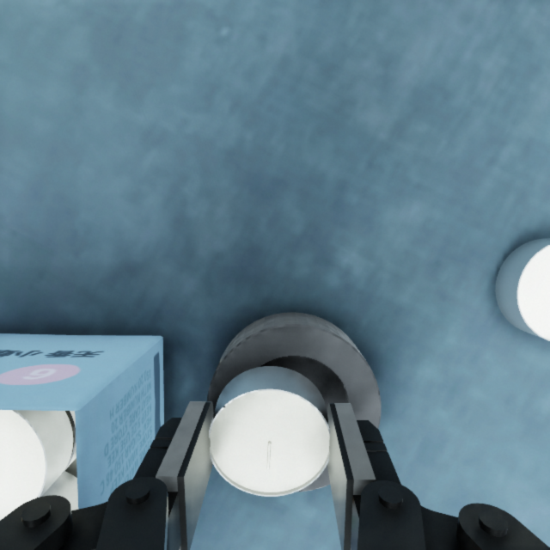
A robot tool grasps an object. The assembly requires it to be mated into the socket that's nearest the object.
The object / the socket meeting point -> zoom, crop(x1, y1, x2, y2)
crop(160, 290, 400, 530)
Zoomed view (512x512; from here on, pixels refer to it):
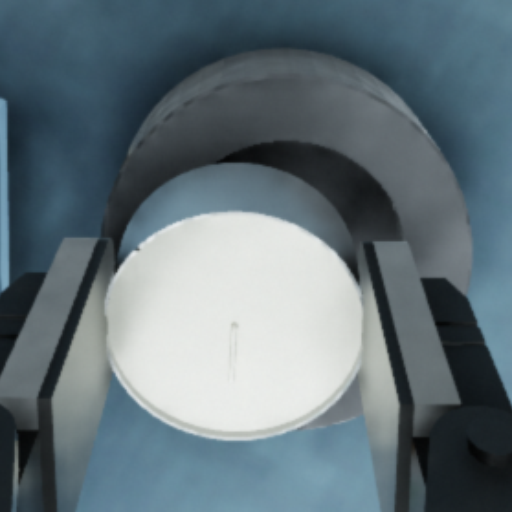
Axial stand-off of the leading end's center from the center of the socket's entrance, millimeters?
5 mm
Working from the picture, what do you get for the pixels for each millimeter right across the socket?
6.0
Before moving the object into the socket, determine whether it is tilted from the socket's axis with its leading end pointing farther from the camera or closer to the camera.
Closer
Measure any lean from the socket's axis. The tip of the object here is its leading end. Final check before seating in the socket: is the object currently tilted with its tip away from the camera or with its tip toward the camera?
It is tilted with its tip 9° toward the camera.
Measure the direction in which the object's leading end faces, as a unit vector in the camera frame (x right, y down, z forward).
[0.02, -0.25, 0.97]
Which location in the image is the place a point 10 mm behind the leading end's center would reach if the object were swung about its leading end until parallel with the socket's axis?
(236, 299)
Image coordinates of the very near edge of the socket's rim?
(282, 140)
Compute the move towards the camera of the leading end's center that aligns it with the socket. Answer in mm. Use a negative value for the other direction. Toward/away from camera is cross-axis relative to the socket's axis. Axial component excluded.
-1
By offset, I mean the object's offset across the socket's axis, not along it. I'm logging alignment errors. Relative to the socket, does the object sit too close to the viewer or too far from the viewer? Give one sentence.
It sits too close to the viewer.
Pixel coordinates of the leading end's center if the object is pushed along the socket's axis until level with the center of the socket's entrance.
(237, 255)
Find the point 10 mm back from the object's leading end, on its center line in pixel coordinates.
(235, 308)
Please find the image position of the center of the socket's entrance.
(286, 257)
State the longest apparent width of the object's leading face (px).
238
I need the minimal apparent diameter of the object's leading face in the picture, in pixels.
208
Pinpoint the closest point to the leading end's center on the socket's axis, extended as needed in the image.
(287, 271)
